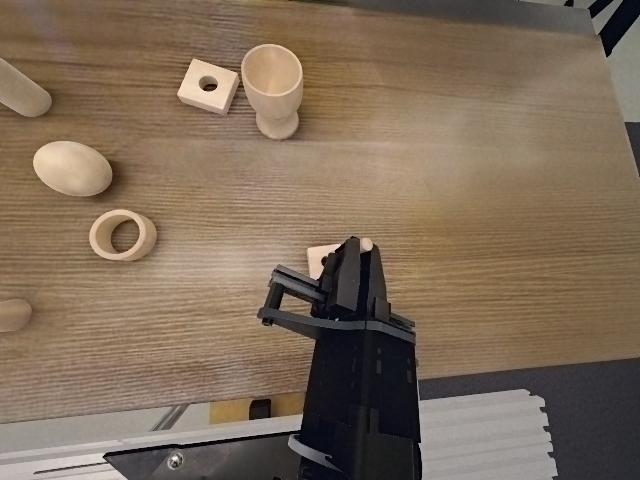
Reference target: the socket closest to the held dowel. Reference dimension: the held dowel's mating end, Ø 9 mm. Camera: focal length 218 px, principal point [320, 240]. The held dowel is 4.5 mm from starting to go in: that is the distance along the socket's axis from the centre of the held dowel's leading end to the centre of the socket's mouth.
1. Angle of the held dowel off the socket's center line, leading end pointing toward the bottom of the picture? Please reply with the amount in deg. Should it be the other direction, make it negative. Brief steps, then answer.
Leading end at [331, 257]
30 mm back along its center line: [351, 249]
If it were straight, that would be at [338, 253]
The difference has a component of 4.6 px toward the top of the picture
At about 1.38 px/mm, that's 4.6 / 1.38 = 3.3 mm
Its back end leans asin(3.3 / 30) = 6° that way, so its leading end points toward the bottom of the picture
Final answer: 6
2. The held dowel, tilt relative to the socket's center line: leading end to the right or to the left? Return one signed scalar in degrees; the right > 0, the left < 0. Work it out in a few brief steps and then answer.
Leading end at [331, 257]
30 mm back along its center line: [351, 249]
If it were straight, that would be at [338, 253]
The difference has a component of 12.9 px to the right
At about 1.36 px/mm, that's 12.9 / 1.36 = 9.5 mm
Its back end leans asin(9.5 / 30) = 18° that way, so its leading end points to the left
Final answer: -18
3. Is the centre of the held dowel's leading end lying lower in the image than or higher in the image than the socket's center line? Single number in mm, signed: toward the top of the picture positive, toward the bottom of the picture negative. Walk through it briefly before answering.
Leading end at [331, 257], socket at [326, 261]
Gap along the axis ≈ 4.5 mm
Pushed straight in, it lands at [330, 257]
Its miss has a component of 4.0 px toward the top of the picture
Scale that way ≈ 1.15 px/mm
Offset = 4.0 / 1.15 = 3.5 mm
Final answer: 3.5
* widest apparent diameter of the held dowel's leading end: 11 px
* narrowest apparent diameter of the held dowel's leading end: 9 px
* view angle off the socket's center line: 9°
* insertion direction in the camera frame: [-0.11, 0.16, 0.98]
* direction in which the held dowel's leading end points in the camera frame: [-0.42, 0.25, 0.87]
